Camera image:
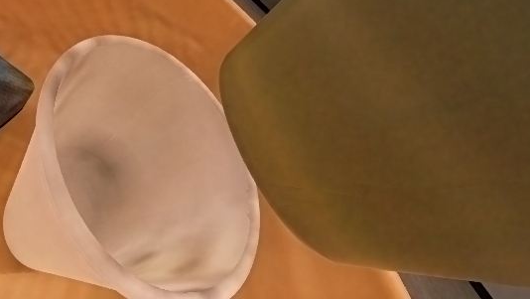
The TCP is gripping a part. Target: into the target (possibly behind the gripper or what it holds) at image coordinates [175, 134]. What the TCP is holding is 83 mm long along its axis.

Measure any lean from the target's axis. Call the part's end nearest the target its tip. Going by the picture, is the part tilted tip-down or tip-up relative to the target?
tip-up
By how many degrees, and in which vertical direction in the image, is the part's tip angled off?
4° up
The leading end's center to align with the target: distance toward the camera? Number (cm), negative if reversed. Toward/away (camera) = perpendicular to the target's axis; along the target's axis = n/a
0.38
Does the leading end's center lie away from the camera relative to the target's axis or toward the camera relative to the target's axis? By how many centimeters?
away, 0.38 cm
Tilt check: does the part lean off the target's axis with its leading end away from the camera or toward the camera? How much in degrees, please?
away, 1°
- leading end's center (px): [280, 139]
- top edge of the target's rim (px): [124, 40]
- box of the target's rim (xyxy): [54, 39, 255, 294]
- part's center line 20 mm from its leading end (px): [367, 106]
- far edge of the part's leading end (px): [298, 120]
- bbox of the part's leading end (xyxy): [214, 57, 342, 261]
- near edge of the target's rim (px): [61, 179]
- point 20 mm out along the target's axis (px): [221, 104]
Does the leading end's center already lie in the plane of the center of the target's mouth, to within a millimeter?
no
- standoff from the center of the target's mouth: 2.73 cm
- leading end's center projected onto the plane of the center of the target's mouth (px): [205, 174]
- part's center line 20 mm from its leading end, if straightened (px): [363, 100]
